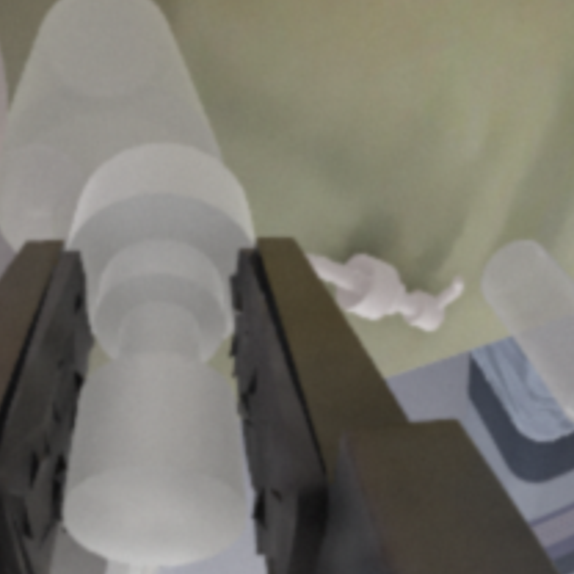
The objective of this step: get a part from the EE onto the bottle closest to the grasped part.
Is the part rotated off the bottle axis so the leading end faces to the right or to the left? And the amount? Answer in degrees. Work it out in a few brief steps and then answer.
Leading end at [163, 220]
50 mm back along its center line: [149, 528]
If it were straight, that would be at [216, 522]
The difference has a component of 67.1 px to the left
At about 11.64 px/mm, that's 67.1 / 11.64 = 5.8 mm
Its rear end leans asin(5.8 / 50) = 7° that way, so its leading end points to the right
Answer: 7° right
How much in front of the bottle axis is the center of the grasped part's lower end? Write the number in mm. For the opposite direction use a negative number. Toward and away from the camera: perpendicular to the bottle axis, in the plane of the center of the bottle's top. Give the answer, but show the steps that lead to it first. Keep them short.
Leading end at [163, 220], bottle at [108, 226]
Gap along the axis ≈ 16.2 mm
Pushed straight on, it lands at [154, 171]
Its miss has a component of 50.3 px toward the viewer
Scale that way ≈ 5.13 px/mm
Offset = 50.3 / 5.13 = 9.8 mm
Answer: +9.8
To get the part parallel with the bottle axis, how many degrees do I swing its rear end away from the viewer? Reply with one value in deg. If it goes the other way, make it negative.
0
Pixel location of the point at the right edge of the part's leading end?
[249, 218]
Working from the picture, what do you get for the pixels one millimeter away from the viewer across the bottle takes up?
4.9
